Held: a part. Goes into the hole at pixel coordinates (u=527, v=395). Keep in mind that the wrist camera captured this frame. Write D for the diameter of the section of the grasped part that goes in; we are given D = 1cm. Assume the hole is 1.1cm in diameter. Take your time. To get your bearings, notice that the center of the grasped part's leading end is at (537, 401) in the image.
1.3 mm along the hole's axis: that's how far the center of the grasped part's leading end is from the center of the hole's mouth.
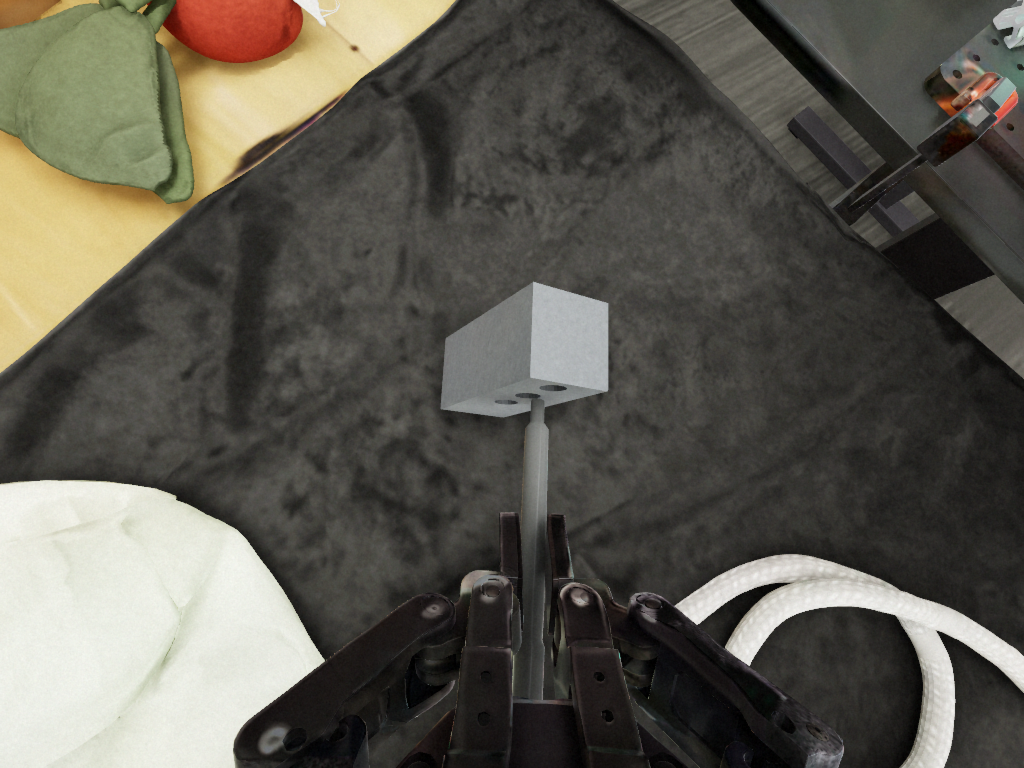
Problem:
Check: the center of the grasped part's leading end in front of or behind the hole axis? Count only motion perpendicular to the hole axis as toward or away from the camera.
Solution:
Behind
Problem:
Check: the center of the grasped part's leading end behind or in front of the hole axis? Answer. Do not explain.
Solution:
Behind
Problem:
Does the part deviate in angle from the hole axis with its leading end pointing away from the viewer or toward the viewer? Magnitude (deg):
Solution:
Away, 14°
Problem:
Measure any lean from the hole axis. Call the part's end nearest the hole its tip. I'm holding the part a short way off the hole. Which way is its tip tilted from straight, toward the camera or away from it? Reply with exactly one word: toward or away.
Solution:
away
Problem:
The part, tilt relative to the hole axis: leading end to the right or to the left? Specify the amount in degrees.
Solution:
0°
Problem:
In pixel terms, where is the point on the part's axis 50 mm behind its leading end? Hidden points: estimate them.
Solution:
(533, 516)
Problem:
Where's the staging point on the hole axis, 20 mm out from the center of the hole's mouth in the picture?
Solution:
(526, 442)
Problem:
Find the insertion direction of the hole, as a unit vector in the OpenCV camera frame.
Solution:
[0.04, -0.97, 0.23]
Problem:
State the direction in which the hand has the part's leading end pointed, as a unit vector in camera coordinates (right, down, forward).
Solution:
[0.06, -0.89, 0.46]
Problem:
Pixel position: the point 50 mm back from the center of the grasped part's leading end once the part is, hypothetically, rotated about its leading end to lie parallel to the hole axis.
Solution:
(534, 519)
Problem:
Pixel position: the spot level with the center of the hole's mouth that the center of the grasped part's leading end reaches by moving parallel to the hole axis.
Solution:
(537, 398)
